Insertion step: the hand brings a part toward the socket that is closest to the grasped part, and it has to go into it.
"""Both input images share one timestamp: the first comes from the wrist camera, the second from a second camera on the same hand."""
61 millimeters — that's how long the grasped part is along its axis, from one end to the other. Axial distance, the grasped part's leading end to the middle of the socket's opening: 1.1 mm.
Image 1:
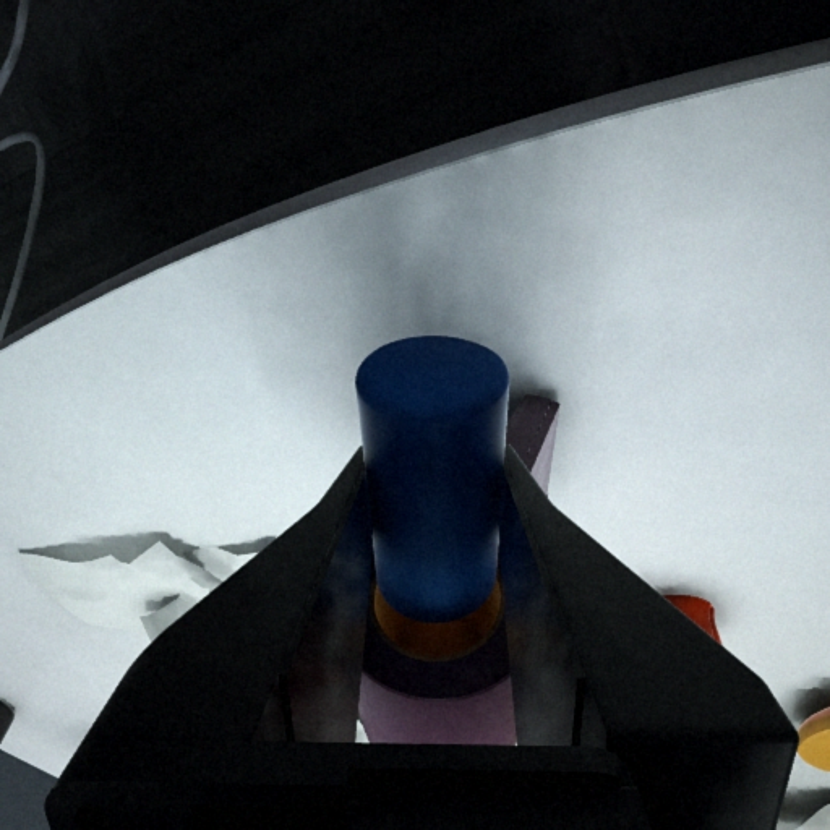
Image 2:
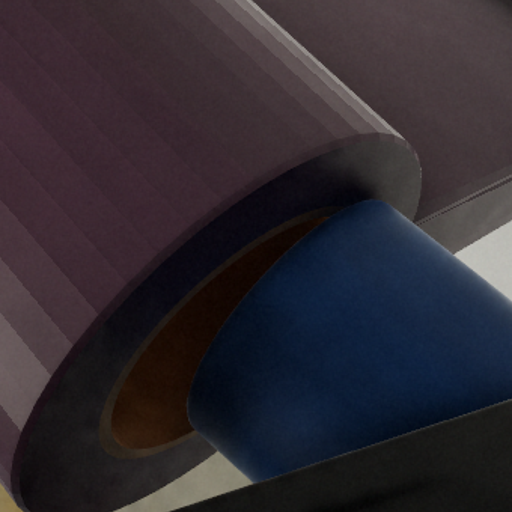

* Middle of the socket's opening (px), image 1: (437, 596)
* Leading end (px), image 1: (436, 574)
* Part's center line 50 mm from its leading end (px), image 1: (434, 416)
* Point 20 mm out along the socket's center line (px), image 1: (435, 547)
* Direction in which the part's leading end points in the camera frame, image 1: [0.03, 0.80, 0.60]
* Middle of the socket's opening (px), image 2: (240, 336)
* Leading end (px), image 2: (289, 310)
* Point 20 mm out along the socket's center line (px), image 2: (378, 487)
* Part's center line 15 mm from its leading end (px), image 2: (401, 409)
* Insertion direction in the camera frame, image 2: [-0.67, -0.62, 0.40]
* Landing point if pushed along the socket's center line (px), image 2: (282, 303)
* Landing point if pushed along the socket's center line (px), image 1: (436, 576)

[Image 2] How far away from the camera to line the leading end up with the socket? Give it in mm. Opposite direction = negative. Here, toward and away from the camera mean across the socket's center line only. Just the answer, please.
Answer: -1

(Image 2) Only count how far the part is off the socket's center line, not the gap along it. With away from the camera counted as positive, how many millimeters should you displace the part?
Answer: -1 mm

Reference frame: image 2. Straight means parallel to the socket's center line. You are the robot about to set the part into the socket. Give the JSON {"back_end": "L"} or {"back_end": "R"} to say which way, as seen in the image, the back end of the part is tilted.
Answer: {"back_end": "R"}

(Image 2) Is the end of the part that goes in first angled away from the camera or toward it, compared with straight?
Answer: toward
